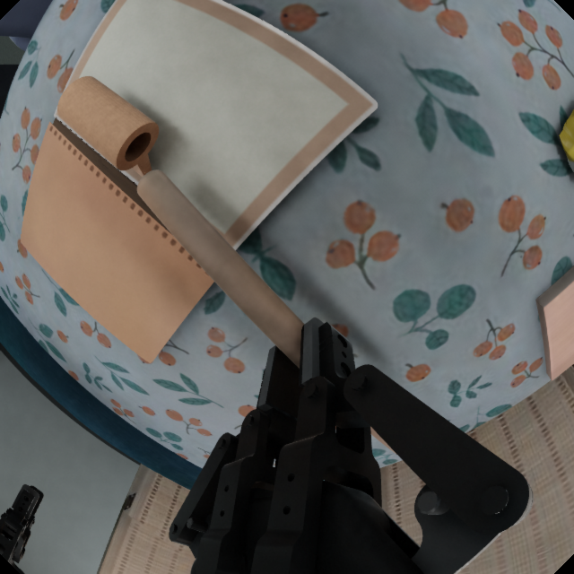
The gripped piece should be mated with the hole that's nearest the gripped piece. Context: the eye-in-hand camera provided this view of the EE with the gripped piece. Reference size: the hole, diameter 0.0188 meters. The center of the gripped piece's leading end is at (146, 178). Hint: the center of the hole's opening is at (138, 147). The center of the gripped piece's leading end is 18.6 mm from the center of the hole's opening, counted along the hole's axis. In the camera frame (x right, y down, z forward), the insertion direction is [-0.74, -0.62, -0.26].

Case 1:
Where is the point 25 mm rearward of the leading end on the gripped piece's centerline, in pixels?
(175, 211)
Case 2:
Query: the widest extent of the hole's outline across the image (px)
36
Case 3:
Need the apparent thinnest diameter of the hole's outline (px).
15
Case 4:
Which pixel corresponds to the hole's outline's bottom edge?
(126, 160)
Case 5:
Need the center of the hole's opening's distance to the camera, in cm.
15.6 cm
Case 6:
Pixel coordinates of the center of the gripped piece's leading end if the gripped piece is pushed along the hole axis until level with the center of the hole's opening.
(123, 158)
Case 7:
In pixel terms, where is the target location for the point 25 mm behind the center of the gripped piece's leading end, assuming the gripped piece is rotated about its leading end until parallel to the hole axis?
(182, 208)
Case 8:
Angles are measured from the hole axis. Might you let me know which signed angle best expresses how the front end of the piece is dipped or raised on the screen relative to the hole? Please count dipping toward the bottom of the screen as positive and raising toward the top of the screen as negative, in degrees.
-7°
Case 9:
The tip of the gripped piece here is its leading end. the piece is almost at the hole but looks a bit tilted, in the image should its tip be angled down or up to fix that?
its tip should be angled down.
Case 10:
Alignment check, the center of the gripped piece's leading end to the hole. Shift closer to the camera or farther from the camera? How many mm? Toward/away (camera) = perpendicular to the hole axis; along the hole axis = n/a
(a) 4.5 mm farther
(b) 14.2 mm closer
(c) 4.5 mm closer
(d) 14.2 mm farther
a
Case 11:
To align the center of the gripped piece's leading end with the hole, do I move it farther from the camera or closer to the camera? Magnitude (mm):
4.5 mm farther
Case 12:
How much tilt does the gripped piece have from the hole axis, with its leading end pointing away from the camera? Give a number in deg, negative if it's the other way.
9
